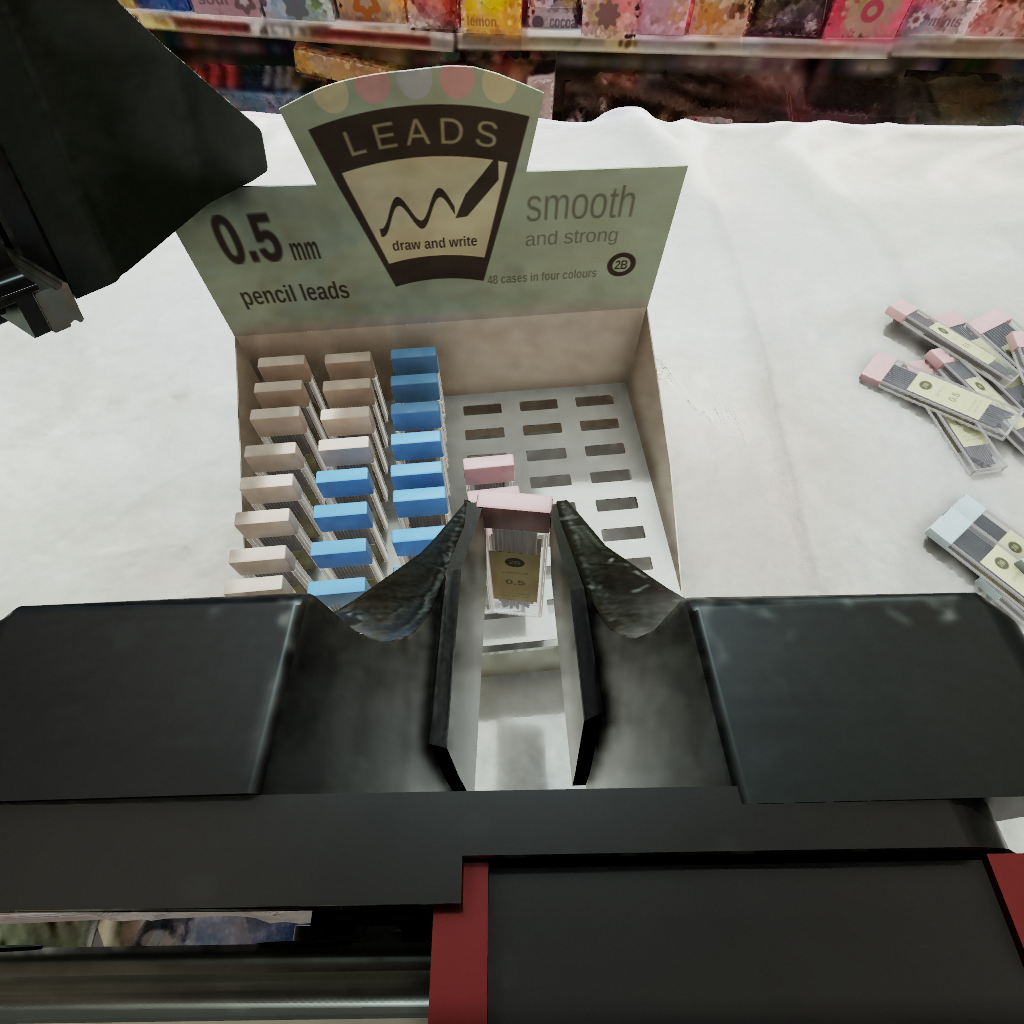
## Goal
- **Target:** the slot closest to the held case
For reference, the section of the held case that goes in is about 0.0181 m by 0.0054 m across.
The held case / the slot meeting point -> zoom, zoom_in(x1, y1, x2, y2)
zoom_in(430, 510, 590, 670)
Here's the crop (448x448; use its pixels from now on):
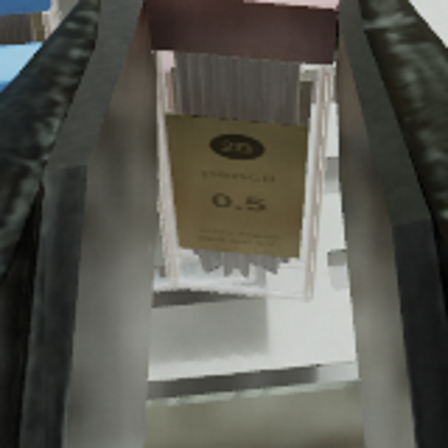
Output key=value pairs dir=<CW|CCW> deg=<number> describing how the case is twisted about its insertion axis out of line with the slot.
dir=CW deg=12
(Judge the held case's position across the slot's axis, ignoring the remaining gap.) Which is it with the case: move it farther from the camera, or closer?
Move it farther from the camera, 6 mm.
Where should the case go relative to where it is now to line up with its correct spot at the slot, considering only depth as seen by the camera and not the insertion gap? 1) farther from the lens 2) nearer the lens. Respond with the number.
1
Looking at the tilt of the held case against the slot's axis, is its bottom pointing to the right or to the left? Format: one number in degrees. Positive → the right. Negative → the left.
+1
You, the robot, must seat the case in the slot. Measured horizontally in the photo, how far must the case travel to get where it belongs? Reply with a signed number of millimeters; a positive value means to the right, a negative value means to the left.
-5 mm
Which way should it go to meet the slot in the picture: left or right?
Left
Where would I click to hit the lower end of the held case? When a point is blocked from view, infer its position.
x=242, y=276
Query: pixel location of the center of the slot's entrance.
x=202, y=283
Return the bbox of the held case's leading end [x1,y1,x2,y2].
[167, 249, 316, 304]
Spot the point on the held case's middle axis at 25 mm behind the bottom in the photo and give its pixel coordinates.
x=240, y=196
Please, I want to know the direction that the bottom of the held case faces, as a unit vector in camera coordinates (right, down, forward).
[0.01, 0.49, 0.87]
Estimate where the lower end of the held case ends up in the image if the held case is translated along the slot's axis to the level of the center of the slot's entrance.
x=241, y=327
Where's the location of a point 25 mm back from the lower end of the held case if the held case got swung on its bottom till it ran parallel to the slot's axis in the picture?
x=244, y=196
